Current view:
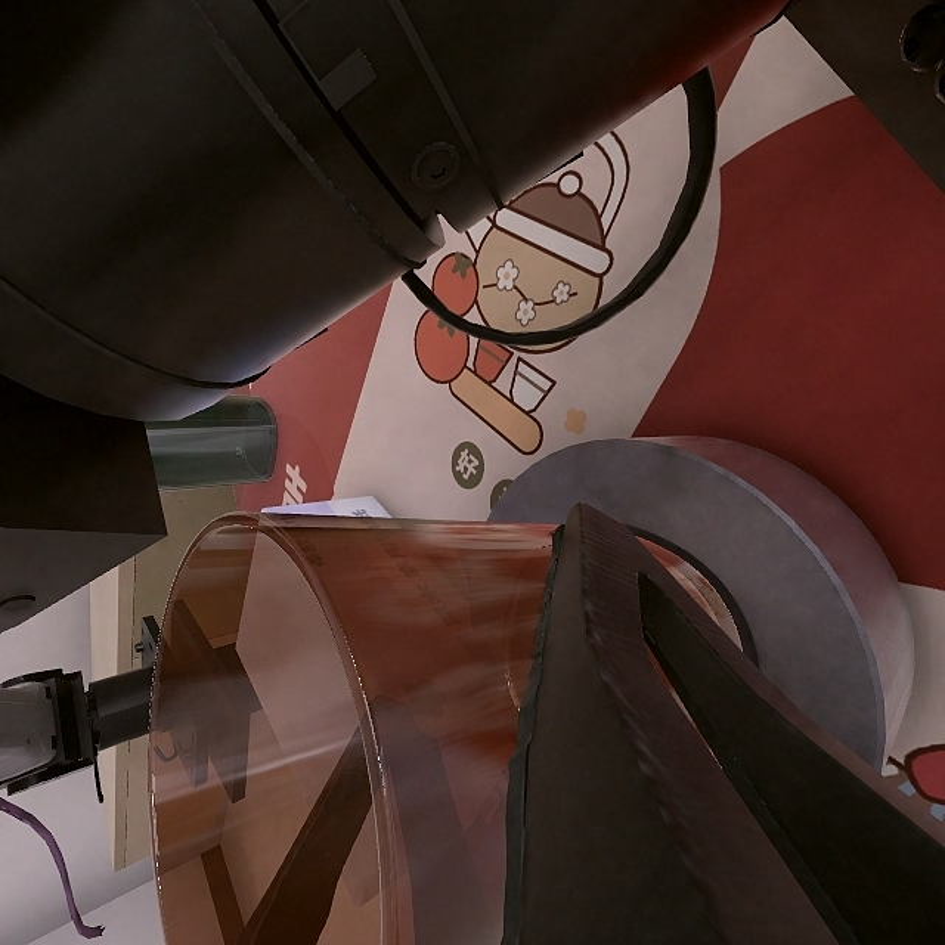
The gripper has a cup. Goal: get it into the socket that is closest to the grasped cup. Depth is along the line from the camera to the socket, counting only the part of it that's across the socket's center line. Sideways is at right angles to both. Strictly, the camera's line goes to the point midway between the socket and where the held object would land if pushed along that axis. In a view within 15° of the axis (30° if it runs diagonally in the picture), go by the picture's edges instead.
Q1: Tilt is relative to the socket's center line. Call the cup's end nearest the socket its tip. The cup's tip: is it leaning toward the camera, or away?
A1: away

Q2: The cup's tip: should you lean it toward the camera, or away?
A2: toward

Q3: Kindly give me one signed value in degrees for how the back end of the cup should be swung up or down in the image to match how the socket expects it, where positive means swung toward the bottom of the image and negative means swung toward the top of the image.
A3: +5°
